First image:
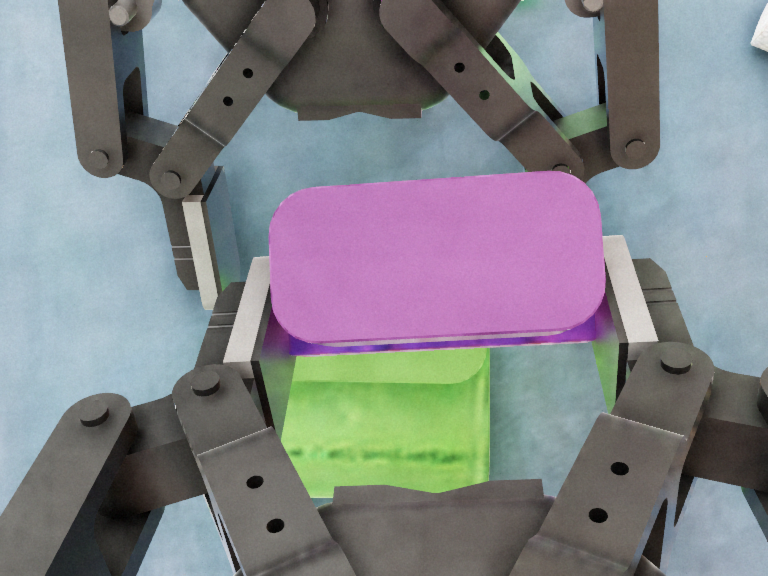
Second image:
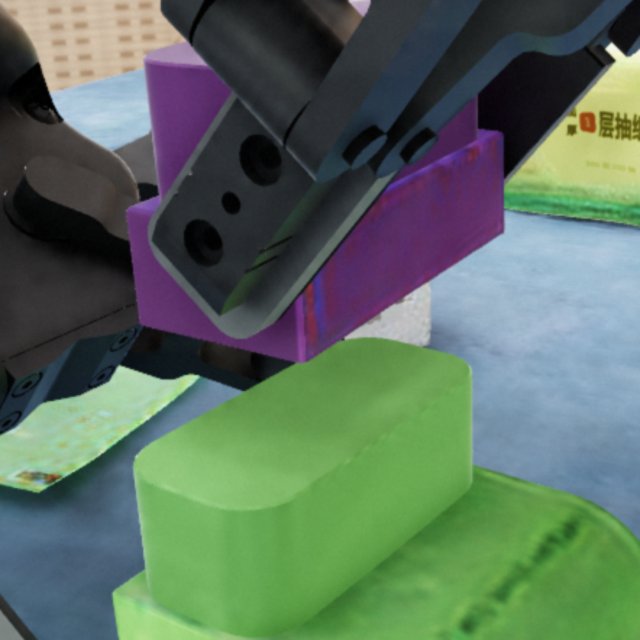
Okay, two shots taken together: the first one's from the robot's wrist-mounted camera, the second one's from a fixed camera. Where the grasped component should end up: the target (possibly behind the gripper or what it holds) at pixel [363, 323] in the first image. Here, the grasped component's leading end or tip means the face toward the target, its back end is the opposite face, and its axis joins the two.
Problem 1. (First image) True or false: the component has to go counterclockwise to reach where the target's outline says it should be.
False.
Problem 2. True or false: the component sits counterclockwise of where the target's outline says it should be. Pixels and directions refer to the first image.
True.
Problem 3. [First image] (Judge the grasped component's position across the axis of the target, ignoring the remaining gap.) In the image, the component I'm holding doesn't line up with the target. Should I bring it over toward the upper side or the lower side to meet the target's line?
lower
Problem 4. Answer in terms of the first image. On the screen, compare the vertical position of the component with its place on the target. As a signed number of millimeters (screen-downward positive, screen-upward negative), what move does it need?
+9.0 mm
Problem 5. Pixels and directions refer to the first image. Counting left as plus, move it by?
18.9 mm
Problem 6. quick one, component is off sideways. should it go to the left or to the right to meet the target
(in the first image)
to the left
